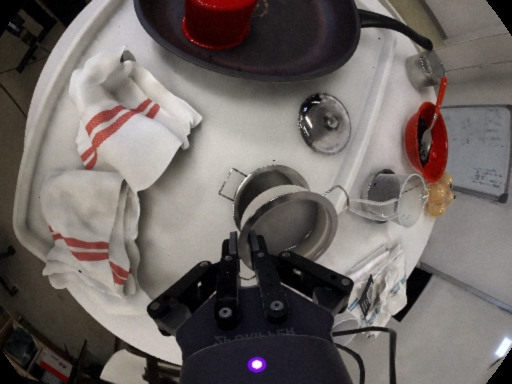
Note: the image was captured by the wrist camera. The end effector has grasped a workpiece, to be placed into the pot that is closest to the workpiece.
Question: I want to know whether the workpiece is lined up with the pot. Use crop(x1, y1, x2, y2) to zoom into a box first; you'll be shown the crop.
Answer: crop(170, 130, 350, 310)
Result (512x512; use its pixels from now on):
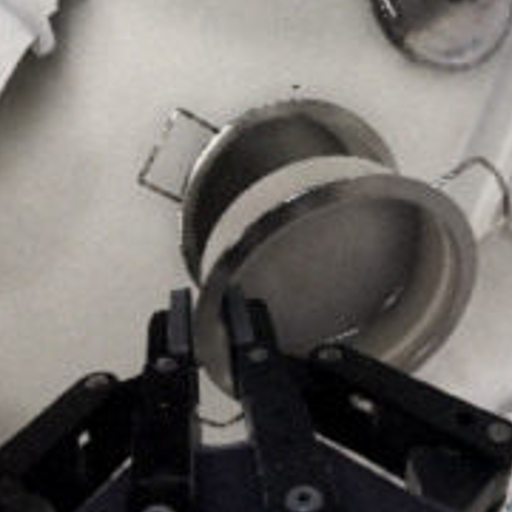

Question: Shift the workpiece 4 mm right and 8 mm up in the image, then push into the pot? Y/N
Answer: No. Tilt the workpiece's tail end 17 degrees up in the image, pivoting on its leading end. Then make that move, and slide it straight in.

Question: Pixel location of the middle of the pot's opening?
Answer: (299, 221)

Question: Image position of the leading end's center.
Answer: (316, 261)

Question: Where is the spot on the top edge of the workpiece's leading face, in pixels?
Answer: (332, 154)

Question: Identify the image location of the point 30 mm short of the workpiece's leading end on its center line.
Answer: (346, 312)

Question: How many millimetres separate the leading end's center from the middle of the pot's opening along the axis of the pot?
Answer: Can't tell exactly from this far: about 20 to 45 mm. A closer look would settle it.

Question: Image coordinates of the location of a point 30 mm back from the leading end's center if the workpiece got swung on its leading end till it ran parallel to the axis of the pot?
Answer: (351, 287)

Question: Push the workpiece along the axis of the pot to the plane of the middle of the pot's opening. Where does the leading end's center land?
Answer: (290, 240)
